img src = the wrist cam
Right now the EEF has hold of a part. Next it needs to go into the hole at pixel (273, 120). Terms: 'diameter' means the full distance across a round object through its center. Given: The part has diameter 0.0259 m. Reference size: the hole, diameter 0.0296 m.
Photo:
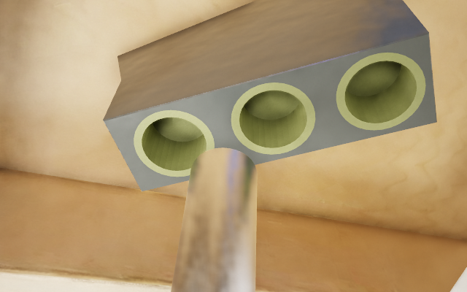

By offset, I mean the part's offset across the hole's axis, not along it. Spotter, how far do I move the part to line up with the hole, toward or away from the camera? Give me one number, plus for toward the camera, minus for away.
+3.8 mm
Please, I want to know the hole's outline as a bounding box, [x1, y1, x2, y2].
[239, 90, 306, 147]
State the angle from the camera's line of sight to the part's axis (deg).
44.1 deg
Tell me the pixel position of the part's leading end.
(224, 170)
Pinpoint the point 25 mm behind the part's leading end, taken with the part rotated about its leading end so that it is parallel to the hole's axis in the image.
(221, 213)
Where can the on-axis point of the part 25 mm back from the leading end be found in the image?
(220, 219)
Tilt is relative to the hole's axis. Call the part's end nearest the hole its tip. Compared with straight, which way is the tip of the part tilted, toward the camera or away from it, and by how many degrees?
Toward the camera, 6.3°
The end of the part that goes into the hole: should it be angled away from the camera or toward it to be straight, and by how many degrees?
Away from the camera, 6.3°
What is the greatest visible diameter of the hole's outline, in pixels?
68 px
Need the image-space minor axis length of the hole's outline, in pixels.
57 px
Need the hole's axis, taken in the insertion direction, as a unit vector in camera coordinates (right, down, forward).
[0.02, -0.57, 0.82]
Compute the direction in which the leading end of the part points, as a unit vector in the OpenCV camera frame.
[0.05, -0.66, 0.75]
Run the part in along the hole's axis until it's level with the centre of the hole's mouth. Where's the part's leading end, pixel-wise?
(227, 128)
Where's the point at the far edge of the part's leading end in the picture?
(225, 192)
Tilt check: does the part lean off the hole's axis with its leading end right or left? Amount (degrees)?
Right, 1.5 deg
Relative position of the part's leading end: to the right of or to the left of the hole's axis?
Left
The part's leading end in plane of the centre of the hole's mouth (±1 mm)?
No
